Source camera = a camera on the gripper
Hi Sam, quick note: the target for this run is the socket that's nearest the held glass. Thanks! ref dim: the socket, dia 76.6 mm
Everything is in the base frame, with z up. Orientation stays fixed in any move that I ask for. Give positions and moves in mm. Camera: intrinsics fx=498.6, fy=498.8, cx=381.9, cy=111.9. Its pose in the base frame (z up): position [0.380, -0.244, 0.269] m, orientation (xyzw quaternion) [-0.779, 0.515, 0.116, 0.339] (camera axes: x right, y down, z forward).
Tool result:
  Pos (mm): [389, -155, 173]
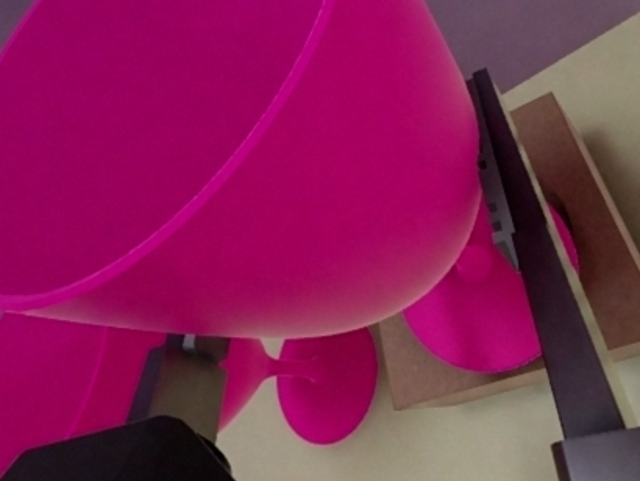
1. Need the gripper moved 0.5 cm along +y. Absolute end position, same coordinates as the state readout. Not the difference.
[389, -150, 173]
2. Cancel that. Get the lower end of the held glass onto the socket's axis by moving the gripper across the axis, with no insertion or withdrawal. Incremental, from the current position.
[10, 8, 0]
